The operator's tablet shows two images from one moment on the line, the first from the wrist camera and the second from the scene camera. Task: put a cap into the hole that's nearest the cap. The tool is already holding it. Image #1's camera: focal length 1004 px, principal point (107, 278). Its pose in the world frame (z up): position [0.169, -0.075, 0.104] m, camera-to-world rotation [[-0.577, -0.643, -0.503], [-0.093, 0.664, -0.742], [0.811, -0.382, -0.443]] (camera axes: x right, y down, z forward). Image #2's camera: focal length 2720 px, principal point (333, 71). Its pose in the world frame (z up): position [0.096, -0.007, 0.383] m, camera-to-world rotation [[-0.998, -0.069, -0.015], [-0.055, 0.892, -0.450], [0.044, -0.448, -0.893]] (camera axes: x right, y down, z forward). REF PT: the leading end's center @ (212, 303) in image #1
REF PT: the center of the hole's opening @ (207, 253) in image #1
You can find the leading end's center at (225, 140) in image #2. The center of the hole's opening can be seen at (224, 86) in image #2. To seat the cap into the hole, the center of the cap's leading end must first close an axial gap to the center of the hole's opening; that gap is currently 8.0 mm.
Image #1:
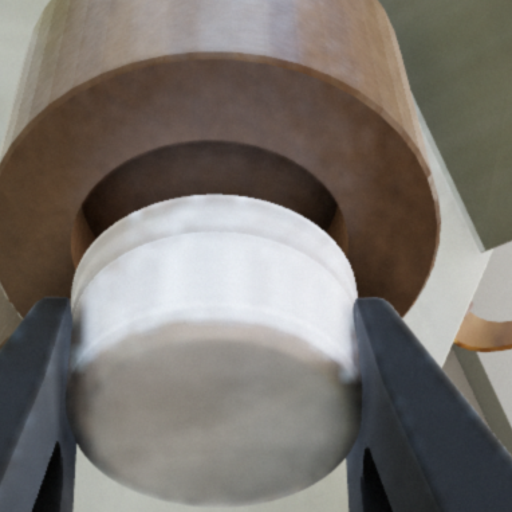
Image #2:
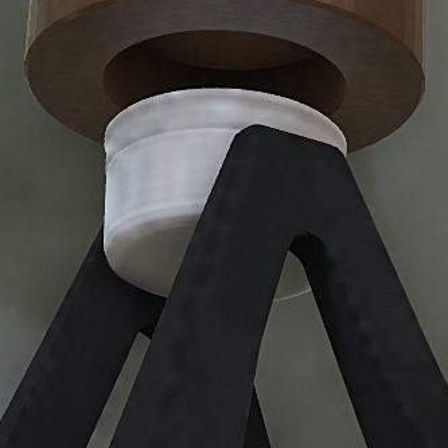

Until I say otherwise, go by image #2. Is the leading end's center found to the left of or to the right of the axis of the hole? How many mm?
0.5 mm right
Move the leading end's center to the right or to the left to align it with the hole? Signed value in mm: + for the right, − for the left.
-0.5
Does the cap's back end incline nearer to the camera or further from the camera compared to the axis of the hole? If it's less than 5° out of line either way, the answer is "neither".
neither
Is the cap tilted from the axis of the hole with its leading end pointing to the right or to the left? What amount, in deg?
0.0°
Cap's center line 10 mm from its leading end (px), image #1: (212, 370)
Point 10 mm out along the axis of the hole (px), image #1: (207, 314)
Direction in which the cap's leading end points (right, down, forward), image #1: [0.07, -0.68, 0.73]
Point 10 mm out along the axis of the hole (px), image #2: (221, 155)
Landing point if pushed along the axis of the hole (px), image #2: (228, 85)
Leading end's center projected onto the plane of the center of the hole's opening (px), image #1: (212, 255)
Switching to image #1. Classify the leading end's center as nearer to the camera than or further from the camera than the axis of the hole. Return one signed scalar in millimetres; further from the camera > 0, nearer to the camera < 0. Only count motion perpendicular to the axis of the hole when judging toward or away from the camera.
0.3
